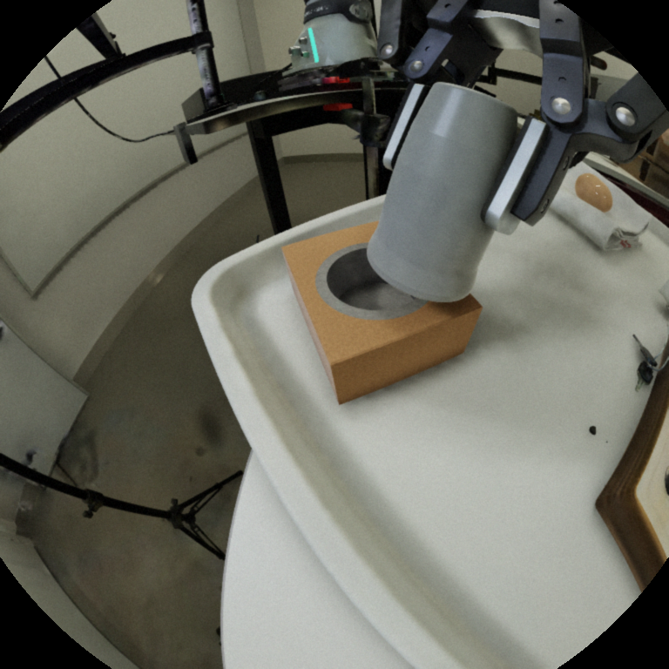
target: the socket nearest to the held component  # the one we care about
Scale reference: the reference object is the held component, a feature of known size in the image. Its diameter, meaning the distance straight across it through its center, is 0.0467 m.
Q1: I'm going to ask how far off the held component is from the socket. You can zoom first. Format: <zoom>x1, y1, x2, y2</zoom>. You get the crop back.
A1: <zoom>250, 0, 620, 370</zoom>
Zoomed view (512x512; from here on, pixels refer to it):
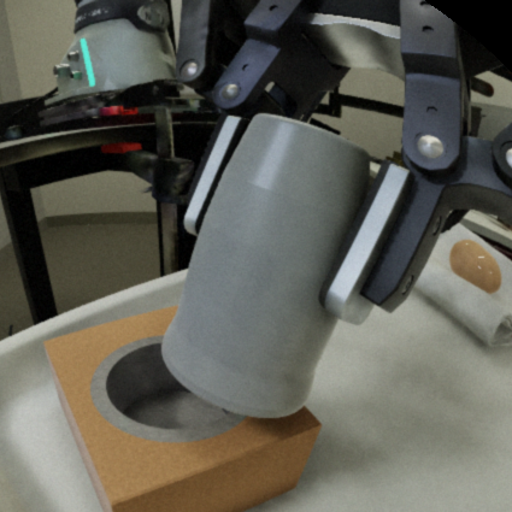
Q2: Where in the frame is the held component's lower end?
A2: (237, 365)
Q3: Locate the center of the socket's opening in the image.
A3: (174, 379)
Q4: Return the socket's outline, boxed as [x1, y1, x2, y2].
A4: [106, 342, 242, 429]
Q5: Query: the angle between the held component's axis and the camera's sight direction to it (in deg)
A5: 59°
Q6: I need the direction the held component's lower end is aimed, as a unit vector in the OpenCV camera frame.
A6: [-0.10, 0.63, 0.77]
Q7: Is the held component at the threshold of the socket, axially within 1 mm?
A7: No
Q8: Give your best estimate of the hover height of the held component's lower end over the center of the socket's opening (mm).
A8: 15.1 mm
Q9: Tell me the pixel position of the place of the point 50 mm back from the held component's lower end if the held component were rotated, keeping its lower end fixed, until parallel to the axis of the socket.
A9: (251, 198)
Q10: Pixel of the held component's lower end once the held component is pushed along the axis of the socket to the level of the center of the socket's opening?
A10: (232, 402)
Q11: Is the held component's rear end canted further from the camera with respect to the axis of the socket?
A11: Yes
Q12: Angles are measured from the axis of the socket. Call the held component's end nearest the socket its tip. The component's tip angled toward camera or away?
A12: toward
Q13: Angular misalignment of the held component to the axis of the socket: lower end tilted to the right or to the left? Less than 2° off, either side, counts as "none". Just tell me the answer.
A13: Left
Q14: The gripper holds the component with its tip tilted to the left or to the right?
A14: The tip is tilted to the left.
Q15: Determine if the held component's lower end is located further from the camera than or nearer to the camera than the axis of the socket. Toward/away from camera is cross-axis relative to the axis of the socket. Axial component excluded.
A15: Nearer
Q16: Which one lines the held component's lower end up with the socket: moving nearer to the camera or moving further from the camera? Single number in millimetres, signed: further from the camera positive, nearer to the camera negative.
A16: 9.2
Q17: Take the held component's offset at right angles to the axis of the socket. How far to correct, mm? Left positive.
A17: 20.0 mm
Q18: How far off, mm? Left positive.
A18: -20.0 mm
